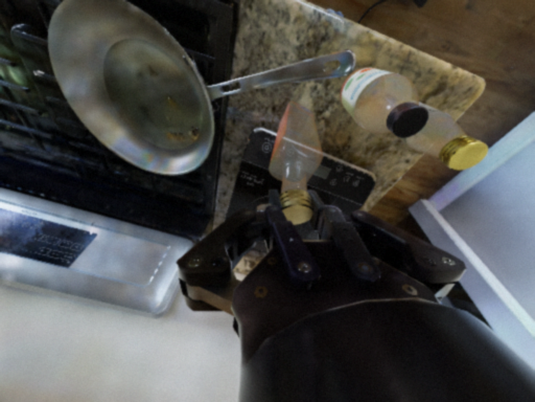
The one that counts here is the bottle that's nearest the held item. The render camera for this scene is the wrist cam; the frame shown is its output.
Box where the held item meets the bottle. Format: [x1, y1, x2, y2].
[250, 140, 360, 250]
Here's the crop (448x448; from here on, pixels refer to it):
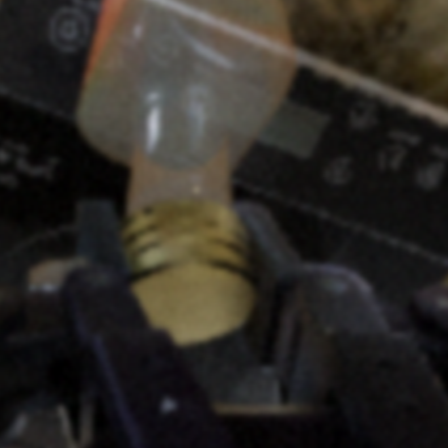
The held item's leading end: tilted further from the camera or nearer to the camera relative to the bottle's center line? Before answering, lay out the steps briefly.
If it were straight, the held item would be seen about 40° from end-on
It's seen about 52° from end-on
Its back end leans 52 - 40 = 12° further from the camera, so its leading end points nearer to the camera
So: Nearer
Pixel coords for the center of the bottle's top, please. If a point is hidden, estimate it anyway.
(178, 232)
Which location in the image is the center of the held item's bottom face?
(176, 245)
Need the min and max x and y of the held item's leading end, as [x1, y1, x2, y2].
[107, 197, 246, 285]
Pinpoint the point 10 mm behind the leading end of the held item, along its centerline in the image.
(181, 281)
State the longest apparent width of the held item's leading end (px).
140
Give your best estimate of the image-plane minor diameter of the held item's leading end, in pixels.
86
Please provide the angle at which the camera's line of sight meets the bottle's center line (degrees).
39
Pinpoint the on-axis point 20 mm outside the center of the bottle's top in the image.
(176, 293)
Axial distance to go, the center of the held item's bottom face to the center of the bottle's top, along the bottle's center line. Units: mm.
6.4 mm
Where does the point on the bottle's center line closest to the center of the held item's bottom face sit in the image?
(177, 251)
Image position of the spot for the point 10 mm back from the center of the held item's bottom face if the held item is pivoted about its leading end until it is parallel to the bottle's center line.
(175, 275)
